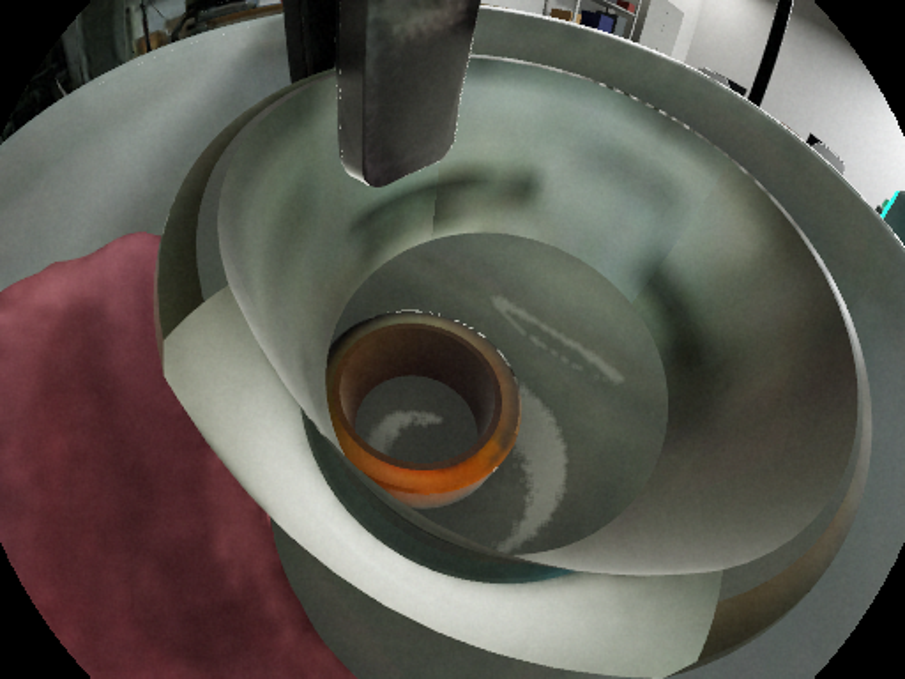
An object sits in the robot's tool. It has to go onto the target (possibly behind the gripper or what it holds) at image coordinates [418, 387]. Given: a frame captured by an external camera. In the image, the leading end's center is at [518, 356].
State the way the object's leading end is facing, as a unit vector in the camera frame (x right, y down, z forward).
[-0.12, 0.54, 0.84]
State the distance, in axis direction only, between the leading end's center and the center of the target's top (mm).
10
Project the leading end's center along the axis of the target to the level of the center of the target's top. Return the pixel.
[506, 380]
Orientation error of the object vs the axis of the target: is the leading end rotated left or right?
Left
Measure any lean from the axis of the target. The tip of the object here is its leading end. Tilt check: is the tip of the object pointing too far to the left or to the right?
left
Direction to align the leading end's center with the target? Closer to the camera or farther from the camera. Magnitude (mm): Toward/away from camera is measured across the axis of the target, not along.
8 mm closer
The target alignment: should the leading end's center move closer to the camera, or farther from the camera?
Closer
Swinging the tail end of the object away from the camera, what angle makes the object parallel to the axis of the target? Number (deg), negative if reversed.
3
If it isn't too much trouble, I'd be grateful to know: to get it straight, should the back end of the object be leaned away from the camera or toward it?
Away
